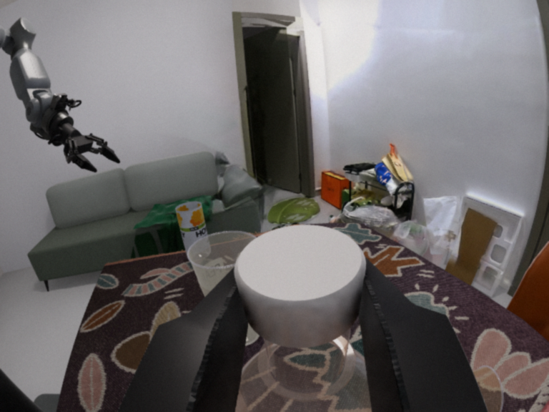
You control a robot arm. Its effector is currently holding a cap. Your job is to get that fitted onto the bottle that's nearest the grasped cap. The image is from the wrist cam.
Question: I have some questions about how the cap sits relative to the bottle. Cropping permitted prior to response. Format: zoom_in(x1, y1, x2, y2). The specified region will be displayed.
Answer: zoom_in(120, 152, 380, 412)
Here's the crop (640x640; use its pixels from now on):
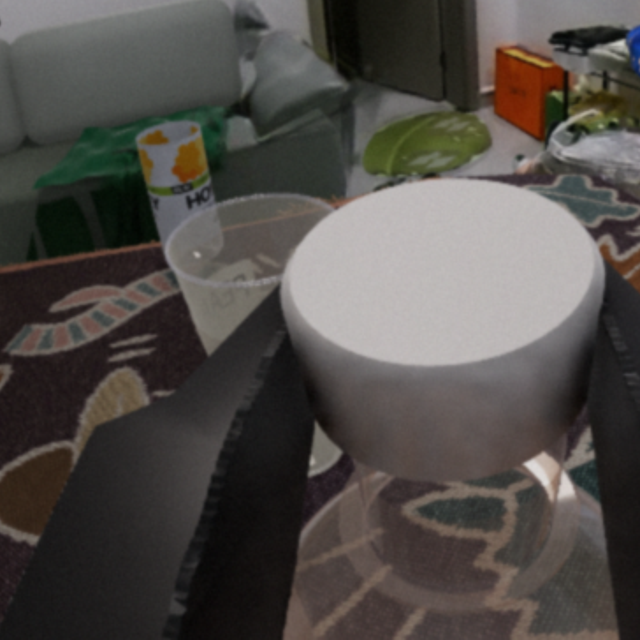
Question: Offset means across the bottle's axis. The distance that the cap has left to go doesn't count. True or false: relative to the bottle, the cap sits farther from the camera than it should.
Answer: False
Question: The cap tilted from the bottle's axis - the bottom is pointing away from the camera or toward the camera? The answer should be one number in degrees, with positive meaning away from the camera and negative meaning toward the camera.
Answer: +4
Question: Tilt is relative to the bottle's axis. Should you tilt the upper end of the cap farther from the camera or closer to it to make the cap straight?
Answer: farther
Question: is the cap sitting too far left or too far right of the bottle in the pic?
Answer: too far left
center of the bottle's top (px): (460, 503)
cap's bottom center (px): (448, 363)
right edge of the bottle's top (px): (581, 495)
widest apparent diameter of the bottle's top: 243 px
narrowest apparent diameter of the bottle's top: 189 px
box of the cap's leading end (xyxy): [306, 275, 592, 481]
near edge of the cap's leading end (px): (448, 482)
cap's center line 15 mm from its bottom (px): (440, 258)
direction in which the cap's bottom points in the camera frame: [0.11, 0.90, 0.42]
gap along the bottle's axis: 0.034 m
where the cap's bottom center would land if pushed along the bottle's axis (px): (450, 523)
